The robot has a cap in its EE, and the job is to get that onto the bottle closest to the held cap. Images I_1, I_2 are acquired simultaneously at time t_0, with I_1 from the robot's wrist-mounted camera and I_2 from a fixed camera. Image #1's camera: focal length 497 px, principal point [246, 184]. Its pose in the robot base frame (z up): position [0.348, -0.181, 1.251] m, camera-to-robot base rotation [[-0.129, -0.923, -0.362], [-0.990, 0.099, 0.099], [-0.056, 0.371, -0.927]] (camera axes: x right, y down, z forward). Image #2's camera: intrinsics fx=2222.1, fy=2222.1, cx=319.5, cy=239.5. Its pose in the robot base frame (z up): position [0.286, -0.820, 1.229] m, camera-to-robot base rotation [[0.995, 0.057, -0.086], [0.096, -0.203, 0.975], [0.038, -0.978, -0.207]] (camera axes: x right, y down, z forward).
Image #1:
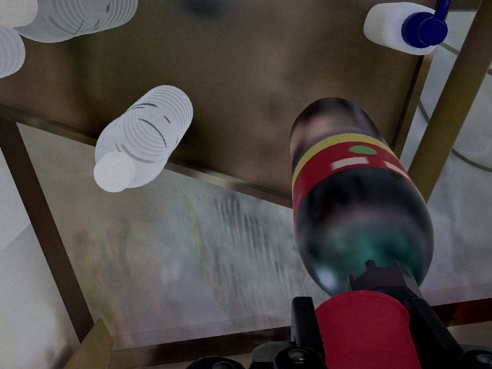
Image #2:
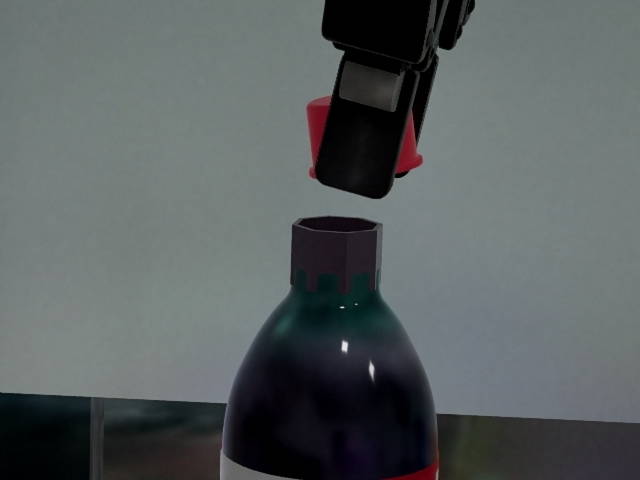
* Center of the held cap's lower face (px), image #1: [358, 327]
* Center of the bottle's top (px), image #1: [388, 315]
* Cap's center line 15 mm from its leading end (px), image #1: [366, 366]
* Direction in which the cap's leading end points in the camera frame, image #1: [0.04, -0.51, 0.86]
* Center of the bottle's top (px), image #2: [337, 223]
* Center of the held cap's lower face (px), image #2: [366, 169]
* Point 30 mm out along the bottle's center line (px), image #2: [342, 118]
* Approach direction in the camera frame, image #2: [-0.04, 0.98, 0.21]
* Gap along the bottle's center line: 14 mm
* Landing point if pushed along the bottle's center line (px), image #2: [364, 216]
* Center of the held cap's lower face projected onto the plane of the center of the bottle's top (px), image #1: [352, 302]
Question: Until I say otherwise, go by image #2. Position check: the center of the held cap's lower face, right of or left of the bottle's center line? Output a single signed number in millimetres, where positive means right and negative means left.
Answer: 7
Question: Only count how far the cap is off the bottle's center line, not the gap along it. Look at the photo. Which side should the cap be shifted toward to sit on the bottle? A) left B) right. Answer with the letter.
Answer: A
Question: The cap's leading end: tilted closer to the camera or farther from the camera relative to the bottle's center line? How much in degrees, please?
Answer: Closer, 1.0°
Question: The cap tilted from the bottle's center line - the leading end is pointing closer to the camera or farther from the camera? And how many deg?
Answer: Closer, 1.0°
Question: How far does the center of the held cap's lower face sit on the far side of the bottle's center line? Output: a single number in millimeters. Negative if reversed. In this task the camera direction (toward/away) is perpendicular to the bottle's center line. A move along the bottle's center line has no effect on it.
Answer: 12
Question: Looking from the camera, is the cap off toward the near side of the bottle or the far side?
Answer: Far side
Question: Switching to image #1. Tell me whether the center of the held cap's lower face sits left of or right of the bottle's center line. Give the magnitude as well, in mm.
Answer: Left, 11 mm
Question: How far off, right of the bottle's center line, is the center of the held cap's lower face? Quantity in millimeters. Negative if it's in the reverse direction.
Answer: -11
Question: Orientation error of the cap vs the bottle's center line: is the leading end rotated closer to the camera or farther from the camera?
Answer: Closer
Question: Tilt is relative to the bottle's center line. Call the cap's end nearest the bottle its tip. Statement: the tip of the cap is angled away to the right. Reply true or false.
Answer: true
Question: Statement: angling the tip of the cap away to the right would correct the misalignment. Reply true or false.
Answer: false
